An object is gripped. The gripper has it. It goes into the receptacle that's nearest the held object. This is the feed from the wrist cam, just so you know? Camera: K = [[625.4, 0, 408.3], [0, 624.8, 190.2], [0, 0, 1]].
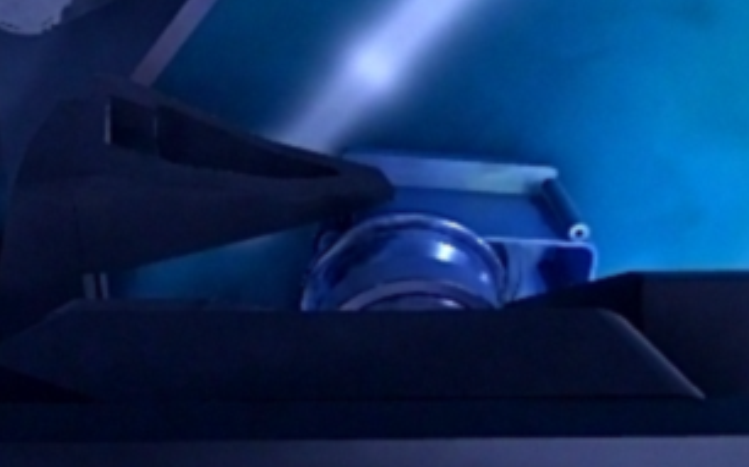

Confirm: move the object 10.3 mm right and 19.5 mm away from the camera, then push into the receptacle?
Yes. It's already straight, so go ahead.
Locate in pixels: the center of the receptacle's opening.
(446, 324)
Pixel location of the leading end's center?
(404, 299)
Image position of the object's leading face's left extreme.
(304, 314)
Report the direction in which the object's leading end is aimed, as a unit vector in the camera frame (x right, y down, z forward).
[-0.07, -0.44, 0.89]
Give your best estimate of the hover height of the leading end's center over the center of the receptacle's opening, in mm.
11.7 mm
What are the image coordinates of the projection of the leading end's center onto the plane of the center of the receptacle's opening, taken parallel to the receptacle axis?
(402, 273)
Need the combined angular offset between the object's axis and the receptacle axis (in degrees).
1 deg
